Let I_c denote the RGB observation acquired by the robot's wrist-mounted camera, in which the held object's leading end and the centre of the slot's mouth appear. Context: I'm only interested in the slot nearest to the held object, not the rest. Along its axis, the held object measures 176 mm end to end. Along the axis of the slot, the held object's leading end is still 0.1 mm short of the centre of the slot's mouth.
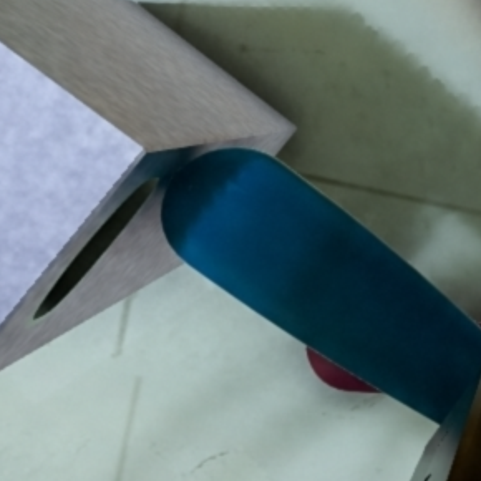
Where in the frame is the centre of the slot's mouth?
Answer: [96, 247]
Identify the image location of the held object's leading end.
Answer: [177, 172]
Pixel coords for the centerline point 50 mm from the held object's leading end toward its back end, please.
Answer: [419, 351]
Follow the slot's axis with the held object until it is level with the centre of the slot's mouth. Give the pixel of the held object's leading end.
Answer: [176, 172]
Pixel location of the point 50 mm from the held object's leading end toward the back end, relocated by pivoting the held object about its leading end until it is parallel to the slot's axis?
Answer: [420, 352]
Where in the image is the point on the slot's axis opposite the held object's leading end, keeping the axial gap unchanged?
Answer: [97, 248]
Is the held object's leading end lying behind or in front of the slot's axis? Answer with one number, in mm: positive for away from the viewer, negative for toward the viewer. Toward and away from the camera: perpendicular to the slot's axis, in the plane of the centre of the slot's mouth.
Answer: 4.5
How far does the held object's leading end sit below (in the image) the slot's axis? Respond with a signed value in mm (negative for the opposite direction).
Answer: -16.0
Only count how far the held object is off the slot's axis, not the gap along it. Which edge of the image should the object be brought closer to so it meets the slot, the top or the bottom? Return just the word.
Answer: bottom
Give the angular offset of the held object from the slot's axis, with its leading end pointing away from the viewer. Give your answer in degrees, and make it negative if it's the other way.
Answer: -1.1
